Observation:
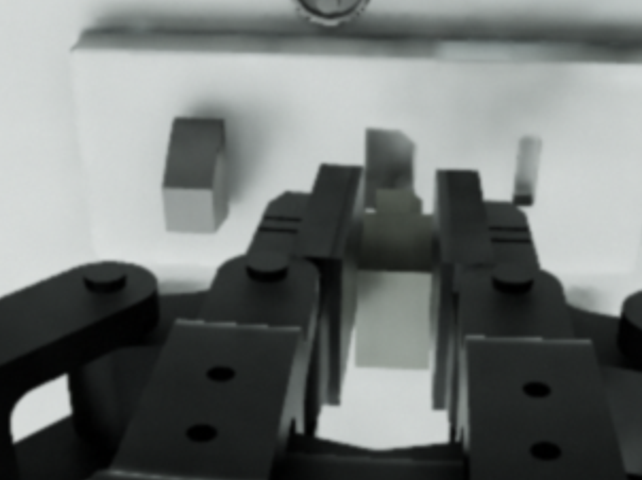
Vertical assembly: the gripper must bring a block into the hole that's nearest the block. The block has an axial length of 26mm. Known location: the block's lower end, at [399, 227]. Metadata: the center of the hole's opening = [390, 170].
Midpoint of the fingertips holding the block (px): [396, 242]
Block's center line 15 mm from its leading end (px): [395, 279]
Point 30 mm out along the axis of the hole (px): [393, 261]
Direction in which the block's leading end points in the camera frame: [0.04, -0.44, 0.90]
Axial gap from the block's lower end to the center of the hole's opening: 18 mm
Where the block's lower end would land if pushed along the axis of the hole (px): [397, 175]
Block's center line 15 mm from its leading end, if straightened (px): [401, 277]
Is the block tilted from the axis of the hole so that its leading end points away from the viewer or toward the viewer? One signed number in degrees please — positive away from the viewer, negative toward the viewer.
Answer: -2
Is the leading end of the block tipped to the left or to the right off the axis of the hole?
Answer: Right
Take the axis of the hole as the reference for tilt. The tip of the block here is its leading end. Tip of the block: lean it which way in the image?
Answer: Left
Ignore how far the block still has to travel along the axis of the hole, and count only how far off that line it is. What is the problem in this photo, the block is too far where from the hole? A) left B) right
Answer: B
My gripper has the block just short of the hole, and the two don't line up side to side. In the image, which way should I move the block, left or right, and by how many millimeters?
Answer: Left, 1 mm
